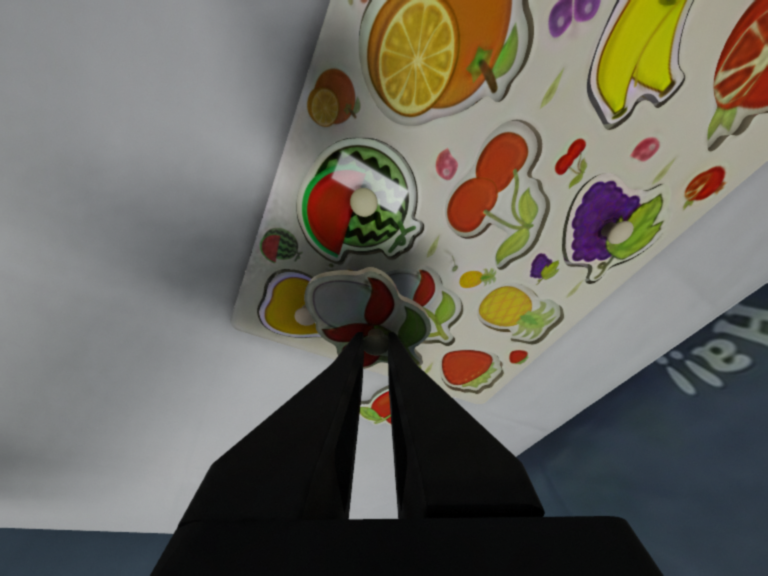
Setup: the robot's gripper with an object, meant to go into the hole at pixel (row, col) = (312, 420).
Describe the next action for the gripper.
Swing the object's back end 6° to the right and 4° nearer to the camera, pivoting on its leading end. Move the object 27.9 mm to the right and 24.0 mm further from the camera. Then slide it straight in.
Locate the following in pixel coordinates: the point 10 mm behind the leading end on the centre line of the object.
(373, 338)
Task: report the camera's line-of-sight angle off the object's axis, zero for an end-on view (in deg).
44°
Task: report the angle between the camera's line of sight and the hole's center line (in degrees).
39°
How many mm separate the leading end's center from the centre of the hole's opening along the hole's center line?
30.0 mm
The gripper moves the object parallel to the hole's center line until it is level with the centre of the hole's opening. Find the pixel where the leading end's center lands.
(371, 293)
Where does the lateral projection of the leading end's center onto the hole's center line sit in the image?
(432, 344)
